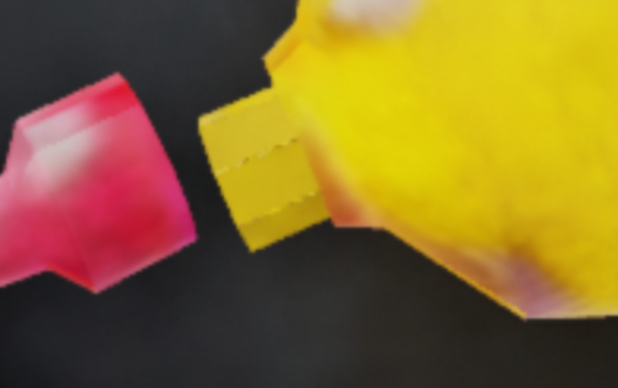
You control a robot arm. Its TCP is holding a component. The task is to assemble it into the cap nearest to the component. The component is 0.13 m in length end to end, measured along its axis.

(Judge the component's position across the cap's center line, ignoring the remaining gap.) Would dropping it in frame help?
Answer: No
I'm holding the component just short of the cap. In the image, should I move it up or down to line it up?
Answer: up
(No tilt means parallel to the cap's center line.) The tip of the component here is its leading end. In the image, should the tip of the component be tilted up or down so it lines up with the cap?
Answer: down
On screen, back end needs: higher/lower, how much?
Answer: Higher, 2°
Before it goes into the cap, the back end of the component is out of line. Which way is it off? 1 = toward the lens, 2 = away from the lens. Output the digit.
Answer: 1
